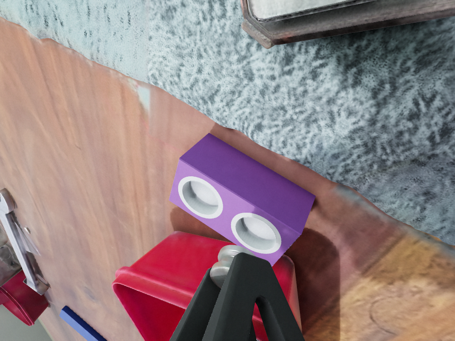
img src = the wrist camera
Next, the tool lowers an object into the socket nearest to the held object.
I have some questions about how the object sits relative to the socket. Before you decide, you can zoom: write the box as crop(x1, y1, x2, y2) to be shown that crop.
crop(170, 170, 320, 320)
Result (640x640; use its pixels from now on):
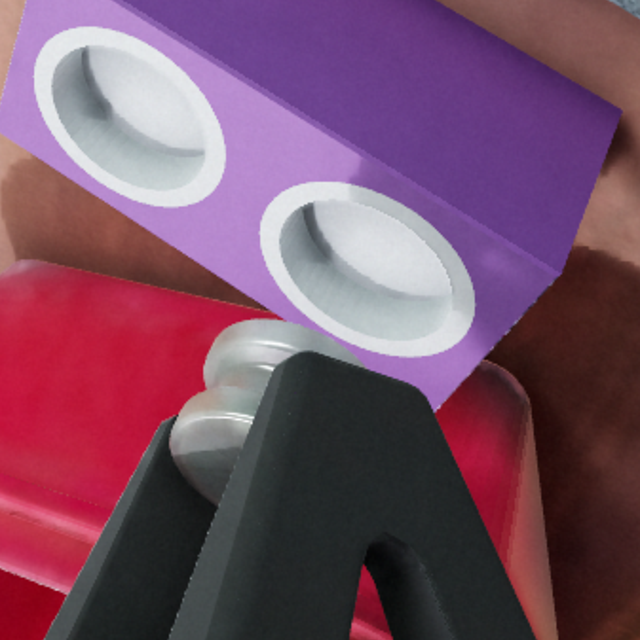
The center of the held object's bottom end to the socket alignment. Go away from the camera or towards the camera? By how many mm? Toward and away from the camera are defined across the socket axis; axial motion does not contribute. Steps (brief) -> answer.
Leading end at (297, 378), socket at (363, 272)
Gap along the axis ≈ 22.3 mm
Pushed straight in, it lands at (384, 221)
Its miss has a component of 54.3 px towards the camera
Scale that way ≈ 5.94 px/mm
Offset = 54.3 / 5.94 = 9.1 mm
So: Away, 9.1 mm
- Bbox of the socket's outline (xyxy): [279, 199, 452, 341]
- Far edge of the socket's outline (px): (335, 321)
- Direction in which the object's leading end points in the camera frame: [0.36, -0.57, 0.74]
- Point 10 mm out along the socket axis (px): (327, 337)
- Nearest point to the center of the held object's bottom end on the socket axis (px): (277, 428)
